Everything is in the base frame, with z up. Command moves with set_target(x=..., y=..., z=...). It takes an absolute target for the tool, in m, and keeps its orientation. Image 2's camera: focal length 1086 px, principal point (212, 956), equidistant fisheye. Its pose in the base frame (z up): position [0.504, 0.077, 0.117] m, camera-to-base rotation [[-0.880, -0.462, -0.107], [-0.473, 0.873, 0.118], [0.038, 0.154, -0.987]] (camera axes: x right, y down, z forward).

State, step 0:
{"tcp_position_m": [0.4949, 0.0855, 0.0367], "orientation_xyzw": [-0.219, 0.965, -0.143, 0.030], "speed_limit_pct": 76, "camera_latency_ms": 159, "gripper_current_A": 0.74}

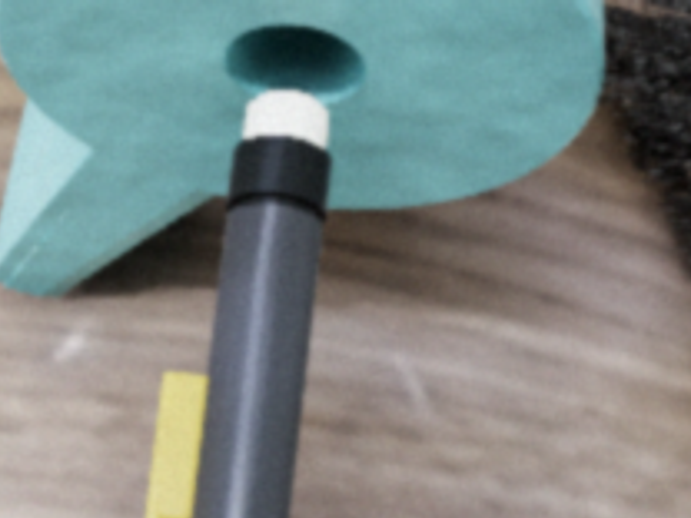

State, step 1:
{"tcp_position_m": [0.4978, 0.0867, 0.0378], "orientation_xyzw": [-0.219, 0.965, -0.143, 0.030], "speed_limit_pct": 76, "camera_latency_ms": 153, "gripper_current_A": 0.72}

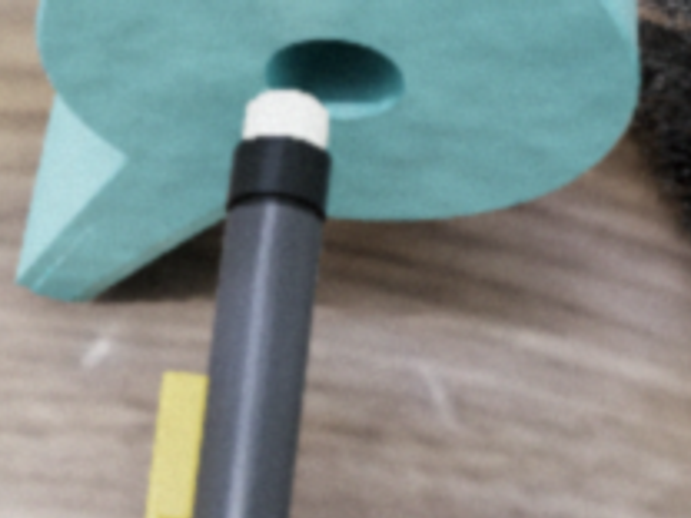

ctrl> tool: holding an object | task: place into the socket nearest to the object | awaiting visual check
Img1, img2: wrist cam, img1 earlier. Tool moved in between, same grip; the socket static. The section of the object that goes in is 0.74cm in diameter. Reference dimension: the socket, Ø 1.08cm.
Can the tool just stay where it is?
set_target(x=0.4978, y=0.0867, z=0.0378)

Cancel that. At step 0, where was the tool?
[0.4949, 0.0855, 0.0367]
